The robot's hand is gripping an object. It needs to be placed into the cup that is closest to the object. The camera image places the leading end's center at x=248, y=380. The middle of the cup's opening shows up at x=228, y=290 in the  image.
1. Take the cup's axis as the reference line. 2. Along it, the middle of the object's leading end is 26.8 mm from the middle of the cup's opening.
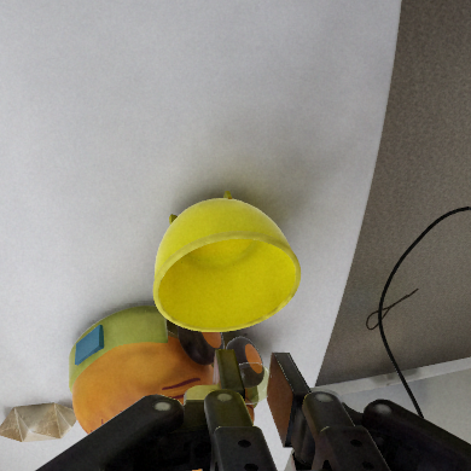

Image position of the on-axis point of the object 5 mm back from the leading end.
x=250, y=387
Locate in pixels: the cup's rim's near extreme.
x=217, y=241
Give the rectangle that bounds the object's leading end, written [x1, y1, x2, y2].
[224, 360, 272, 398]
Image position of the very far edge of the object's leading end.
x=252, y=398
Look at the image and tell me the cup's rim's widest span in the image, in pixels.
139
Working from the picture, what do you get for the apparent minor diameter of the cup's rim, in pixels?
88
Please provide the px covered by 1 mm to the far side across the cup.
1.6
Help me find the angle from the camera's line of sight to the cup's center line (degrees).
51
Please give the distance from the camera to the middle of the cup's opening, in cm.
16.8 cm
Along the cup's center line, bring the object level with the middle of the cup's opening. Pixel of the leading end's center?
x=237, y=326
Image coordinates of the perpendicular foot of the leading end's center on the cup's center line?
x=241, y=348
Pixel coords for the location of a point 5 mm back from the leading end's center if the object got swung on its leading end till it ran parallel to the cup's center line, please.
x=250, y=391
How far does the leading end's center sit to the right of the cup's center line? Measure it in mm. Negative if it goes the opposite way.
0.3
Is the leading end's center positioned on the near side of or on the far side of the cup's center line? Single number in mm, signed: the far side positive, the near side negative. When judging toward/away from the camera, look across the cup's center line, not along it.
26.0
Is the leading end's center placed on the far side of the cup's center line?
Yes
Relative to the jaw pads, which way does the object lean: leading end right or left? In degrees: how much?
0 degrees
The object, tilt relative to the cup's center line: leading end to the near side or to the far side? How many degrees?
27 degrees to the far side
